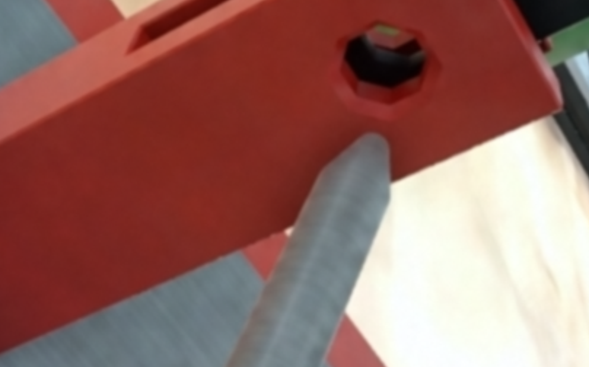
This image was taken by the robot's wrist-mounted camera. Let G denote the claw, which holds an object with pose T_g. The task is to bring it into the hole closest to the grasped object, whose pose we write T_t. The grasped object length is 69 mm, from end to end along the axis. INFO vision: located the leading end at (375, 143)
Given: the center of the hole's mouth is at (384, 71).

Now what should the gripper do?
Swing the object's tail end 13° to the right and 8° toward the viewer, pivoting on its leading end. Shift the object 2.3 mm toward the viewer. Then push it straight in.

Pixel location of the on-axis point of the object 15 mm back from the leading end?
(318, 268)

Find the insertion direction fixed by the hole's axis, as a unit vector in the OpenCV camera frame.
[0.11, -0.55, 0.83]

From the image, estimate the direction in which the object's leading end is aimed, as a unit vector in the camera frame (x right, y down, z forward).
[0.34, -0.63, 0.70]

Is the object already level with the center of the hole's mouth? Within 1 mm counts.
no

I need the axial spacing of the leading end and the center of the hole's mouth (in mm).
8.2

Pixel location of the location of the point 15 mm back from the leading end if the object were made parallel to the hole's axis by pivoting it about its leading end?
(365, 255)

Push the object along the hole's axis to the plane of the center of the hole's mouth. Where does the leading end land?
(379, 93)
